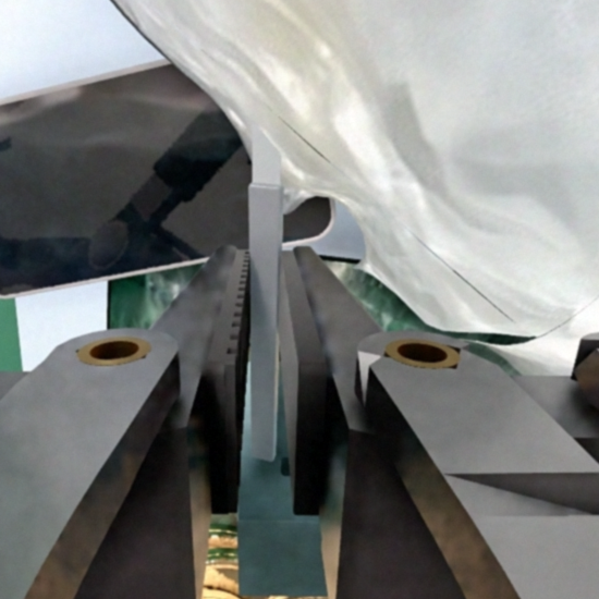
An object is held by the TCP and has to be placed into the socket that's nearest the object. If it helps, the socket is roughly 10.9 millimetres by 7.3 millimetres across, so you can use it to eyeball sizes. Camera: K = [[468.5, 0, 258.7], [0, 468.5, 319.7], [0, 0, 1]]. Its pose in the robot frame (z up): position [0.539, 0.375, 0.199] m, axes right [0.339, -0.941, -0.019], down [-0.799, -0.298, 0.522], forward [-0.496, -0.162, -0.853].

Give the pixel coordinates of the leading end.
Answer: [263, 456]
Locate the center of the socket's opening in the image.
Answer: [298, 466]
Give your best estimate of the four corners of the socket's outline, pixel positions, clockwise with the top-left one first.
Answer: [279, 457], [314, 457], [317, 476], [280, 476]
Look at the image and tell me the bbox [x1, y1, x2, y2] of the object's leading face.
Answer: [251, 449, 275, 462]
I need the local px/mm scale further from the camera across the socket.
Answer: 2.6
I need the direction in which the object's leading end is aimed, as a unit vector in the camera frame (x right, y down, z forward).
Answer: [0.00, 0.84, 0.54]
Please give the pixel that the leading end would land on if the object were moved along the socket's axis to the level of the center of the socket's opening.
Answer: [263, 463]
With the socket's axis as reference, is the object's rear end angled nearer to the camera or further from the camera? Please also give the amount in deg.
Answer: 1° nearer
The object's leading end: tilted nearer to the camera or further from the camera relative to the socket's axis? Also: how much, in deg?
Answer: 1° further
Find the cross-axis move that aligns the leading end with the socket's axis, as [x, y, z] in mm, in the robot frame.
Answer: [3.5, -10.1, 0.9]
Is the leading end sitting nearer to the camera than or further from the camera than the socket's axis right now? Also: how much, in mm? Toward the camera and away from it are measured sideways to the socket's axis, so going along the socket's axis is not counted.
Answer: 0.3 mm further
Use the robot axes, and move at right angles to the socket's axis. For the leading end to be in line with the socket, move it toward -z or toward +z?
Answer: +z
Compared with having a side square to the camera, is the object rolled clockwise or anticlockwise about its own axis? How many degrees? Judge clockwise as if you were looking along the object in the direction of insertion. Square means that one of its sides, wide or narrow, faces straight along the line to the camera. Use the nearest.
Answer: 17° clockwise
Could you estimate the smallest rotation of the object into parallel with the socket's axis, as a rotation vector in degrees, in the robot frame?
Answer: [0, 1, 0]
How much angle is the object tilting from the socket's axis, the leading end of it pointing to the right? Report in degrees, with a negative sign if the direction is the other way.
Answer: 0
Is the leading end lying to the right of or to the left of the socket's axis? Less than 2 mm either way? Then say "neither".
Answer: left
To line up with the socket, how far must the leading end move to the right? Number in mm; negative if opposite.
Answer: 10.7
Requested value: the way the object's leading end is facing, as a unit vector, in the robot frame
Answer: [-0.94, -0.34, -0.02]
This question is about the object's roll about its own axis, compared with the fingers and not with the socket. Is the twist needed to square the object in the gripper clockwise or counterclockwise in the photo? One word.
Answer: counterclockwise
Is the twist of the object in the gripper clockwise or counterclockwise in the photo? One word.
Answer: clockwise
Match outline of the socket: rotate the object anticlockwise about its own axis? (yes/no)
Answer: yes
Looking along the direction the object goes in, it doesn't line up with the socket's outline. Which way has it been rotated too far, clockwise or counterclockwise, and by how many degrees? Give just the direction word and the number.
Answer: clockwise 17
